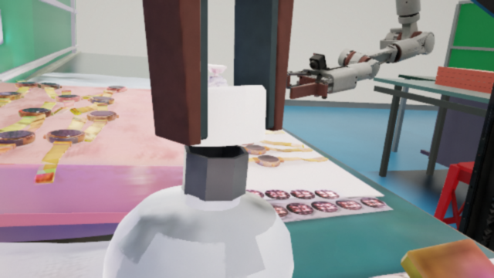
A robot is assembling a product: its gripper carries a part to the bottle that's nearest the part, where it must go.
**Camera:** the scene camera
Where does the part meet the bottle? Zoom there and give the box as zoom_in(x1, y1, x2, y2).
zoom_in(130, 30, 300, 200)
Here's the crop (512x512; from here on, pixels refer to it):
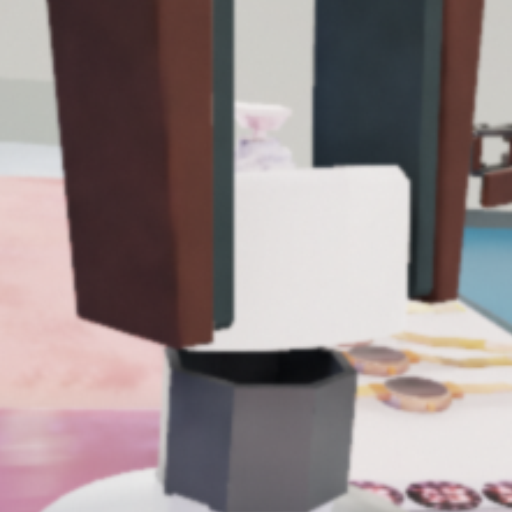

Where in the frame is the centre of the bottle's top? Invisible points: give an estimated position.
(259, 360)

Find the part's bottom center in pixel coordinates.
(288, 333)

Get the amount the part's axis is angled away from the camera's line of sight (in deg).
83.3

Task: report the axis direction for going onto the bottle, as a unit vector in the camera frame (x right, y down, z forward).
[-0.09, 0.97, 0.24]

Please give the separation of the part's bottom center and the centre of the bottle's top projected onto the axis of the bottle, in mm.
3.5

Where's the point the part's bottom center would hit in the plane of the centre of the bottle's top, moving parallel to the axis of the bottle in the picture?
(286, 362)

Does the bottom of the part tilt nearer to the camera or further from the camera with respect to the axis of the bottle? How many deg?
7.9 deg nearer

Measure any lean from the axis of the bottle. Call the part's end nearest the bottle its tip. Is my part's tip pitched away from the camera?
No.

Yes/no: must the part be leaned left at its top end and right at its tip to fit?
no

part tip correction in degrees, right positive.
-7.8

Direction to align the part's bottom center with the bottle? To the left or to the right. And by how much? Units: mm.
3.2 mm left

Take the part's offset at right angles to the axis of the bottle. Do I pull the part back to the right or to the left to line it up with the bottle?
left
